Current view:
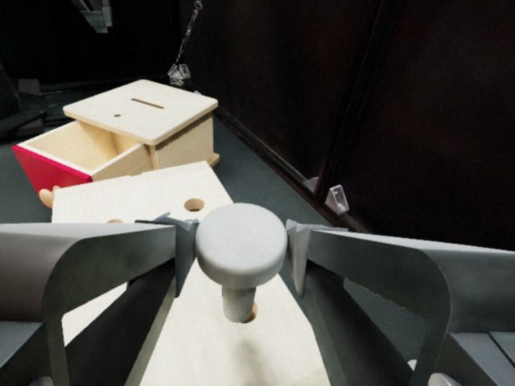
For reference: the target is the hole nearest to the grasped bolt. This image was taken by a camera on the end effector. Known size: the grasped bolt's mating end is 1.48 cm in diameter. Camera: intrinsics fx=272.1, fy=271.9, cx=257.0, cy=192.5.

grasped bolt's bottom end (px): (237, 308)
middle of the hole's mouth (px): (244, 309)
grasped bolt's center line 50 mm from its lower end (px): (241, 240)
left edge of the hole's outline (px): (230, 308)
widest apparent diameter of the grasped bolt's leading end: 30 px
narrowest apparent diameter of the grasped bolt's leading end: 28 px
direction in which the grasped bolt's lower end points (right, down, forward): [-0.08, 0.77, 0.63]
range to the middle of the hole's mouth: 16.9 cm
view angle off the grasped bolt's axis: 28°
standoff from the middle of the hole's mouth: 21 mm
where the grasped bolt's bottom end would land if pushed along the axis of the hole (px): (236, 327)
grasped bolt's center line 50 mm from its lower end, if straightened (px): (243, 242)
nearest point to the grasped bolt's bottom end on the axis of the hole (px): (246, 289)
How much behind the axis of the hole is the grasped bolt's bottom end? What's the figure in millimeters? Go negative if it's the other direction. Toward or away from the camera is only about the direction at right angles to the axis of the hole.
-10
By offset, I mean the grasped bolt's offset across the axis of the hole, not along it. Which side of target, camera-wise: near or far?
Near.
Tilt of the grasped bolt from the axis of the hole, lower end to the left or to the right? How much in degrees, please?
right, 1°
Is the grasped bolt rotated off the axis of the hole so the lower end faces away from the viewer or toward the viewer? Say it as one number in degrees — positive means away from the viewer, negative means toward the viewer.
-1
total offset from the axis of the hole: 11 mm
